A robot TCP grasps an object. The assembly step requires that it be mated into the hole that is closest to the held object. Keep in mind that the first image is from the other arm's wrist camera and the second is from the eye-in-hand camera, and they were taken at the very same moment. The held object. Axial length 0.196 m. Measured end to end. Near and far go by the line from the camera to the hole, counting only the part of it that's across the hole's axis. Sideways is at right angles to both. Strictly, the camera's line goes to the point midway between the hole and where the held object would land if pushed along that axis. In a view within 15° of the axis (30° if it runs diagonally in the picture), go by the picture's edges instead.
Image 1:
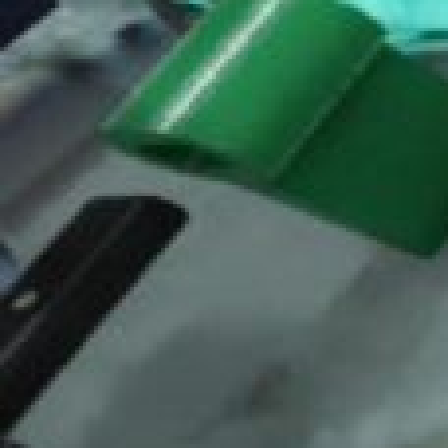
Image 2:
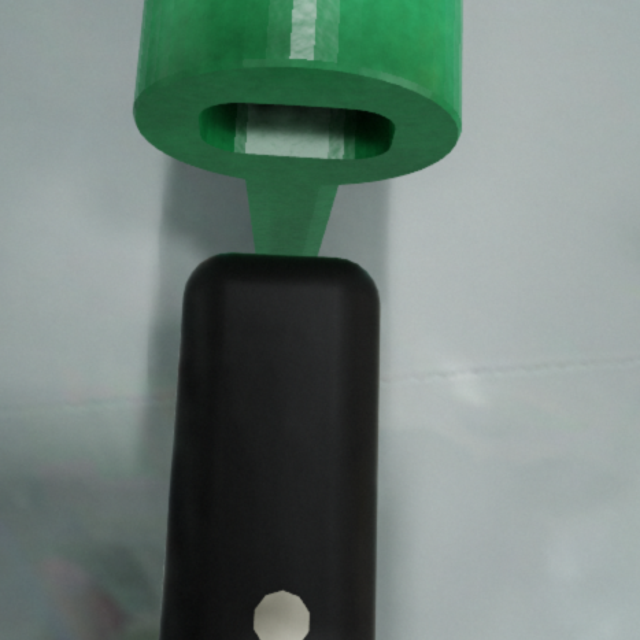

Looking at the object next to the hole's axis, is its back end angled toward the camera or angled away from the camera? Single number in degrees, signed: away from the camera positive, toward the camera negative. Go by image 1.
-1

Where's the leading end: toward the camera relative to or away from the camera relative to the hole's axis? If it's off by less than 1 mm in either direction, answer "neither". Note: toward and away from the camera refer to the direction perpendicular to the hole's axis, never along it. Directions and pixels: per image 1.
neither

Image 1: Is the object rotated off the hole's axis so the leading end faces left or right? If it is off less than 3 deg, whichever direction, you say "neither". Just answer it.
neither

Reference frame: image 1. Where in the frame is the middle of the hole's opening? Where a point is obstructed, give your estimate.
[186, 157]

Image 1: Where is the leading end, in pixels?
[147, 200]

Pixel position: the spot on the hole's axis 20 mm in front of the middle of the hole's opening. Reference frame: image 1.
[126, 227]

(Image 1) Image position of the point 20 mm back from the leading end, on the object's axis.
[84, 272]

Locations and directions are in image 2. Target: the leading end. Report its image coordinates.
[283, 263]

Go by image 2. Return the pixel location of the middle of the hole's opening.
[296, 132]

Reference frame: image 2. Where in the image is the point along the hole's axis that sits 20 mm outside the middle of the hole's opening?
[283, 348]

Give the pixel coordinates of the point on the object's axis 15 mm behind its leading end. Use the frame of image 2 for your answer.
[275, 434]

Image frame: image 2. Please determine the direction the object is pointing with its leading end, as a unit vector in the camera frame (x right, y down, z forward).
[0.05, -0.92, 0.38]

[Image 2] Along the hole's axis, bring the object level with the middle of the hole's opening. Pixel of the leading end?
[290, 132]

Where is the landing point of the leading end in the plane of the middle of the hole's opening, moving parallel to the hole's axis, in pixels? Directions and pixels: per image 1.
[184, 157]

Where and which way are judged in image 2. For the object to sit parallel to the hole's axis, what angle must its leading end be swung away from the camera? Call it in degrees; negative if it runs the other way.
-1

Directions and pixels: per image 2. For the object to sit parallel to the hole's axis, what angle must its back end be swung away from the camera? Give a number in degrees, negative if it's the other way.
1
